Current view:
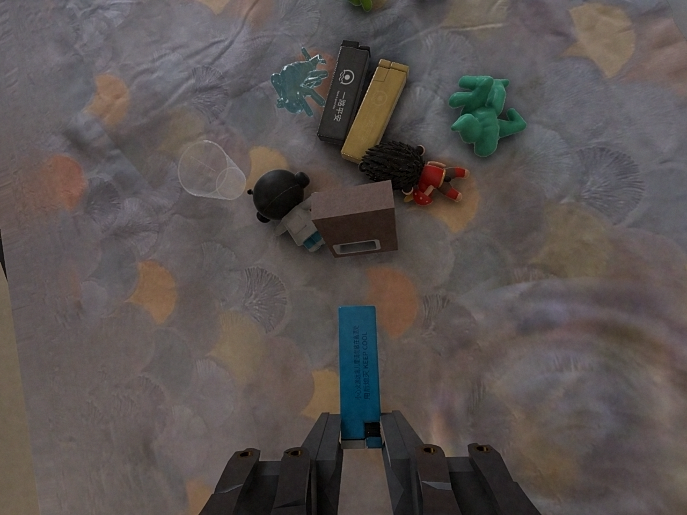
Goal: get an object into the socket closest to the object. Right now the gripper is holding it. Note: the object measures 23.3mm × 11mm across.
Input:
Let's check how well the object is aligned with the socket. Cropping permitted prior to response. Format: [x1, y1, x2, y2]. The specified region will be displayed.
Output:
[190, 195, 510, 515]
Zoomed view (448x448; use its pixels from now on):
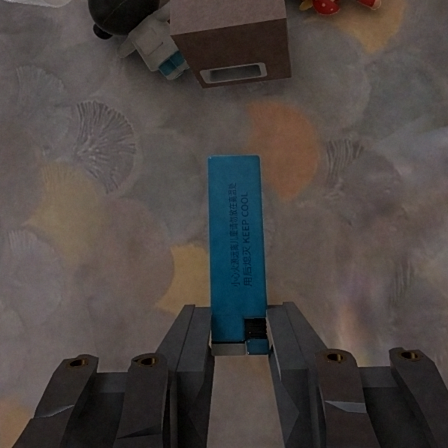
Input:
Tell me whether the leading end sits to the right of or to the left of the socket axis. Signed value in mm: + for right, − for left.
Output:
-2
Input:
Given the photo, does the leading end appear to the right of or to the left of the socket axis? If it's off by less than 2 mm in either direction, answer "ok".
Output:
Left
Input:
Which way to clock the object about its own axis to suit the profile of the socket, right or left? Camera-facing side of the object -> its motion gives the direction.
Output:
Left
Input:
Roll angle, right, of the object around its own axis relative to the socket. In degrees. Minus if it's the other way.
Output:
9
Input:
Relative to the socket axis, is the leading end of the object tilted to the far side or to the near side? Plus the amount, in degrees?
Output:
12 degrees to the near side
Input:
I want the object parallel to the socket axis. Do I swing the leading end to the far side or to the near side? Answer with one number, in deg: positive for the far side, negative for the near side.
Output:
12
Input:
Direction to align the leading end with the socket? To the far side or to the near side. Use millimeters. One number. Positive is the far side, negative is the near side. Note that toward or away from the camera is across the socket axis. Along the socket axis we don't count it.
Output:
-12
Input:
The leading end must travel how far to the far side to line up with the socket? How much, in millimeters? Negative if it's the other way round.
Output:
-12
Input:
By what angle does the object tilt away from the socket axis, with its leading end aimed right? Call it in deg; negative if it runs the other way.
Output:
1
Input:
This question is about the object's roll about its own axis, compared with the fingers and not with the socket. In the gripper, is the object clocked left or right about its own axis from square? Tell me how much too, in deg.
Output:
0 degrees
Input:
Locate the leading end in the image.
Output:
(233, 155)
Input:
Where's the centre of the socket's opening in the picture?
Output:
(233, 73)
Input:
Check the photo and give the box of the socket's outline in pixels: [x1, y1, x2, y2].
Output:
[204, 64, 261, 82]
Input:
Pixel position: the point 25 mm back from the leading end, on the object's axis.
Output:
(235, 213)
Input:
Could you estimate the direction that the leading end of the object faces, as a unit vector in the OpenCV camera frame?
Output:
[-0.03, -0.98, 0.21]
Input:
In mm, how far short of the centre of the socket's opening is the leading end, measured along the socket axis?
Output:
36 mm
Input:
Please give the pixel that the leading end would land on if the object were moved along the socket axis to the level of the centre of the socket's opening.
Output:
(229, 84)
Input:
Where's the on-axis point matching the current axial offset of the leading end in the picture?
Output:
(238, 148)
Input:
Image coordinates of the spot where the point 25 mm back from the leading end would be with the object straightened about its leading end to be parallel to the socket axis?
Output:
(236, 213)
